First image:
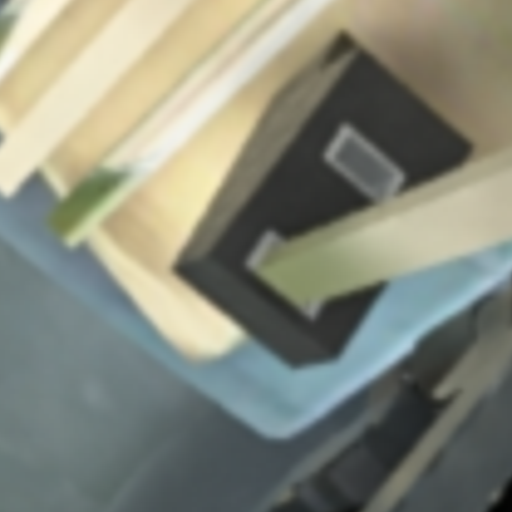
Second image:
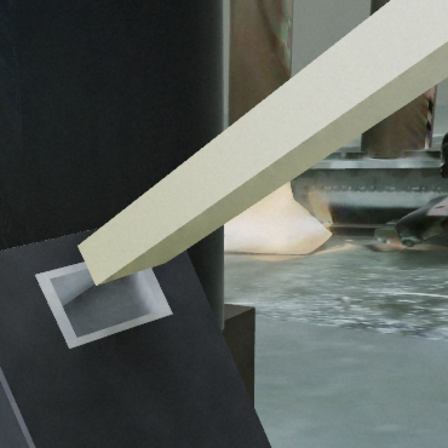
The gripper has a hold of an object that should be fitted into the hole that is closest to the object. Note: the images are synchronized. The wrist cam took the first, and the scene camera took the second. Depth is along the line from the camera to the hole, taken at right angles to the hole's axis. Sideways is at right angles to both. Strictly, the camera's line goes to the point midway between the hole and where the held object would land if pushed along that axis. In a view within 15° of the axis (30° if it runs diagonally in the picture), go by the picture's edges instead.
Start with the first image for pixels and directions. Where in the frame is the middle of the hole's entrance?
x=290, y=274
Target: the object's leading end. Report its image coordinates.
x=281, y=279
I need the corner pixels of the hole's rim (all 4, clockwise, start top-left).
x=273, y=238, x=326, y=282, x=308, y=309, x=253, y=265
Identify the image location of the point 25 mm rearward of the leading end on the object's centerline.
x=322, y=264
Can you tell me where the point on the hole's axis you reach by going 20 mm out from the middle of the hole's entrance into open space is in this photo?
x=323, y=262
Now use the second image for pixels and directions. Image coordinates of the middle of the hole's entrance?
x=107, y=295
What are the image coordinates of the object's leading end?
x=121, y=255
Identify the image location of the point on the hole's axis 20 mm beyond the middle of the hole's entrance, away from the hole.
x=198, y=234
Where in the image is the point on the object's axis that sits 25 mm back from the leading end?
x=244, y=167
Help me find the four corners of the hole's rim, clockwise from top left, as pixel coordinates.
x=49, y=278, x=136, y=255, x=160, y=310, x=75, y=338
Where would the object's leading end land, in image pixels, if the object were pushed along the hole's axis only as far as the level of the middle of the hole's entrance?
x=106, y=266
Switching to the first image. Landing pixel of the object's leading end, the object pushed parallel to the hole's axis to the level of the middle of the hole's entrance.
x=275, y=281
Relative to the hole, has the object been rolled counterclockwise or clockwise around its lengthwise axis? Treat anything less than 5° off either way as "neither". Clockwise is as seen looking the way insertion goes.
neither
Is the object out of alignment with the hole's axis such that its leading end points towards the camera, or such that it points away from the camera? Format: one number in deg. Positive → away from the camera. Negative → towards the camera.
0
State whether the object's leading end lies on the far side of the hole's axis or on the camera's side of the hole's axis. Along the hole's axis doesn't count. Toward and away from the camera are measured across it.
camera's side
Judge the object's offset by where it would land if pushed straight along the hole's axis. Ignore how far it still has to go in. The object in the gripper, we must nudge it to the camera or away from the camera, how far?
Away from the camera, 4.6 mm.
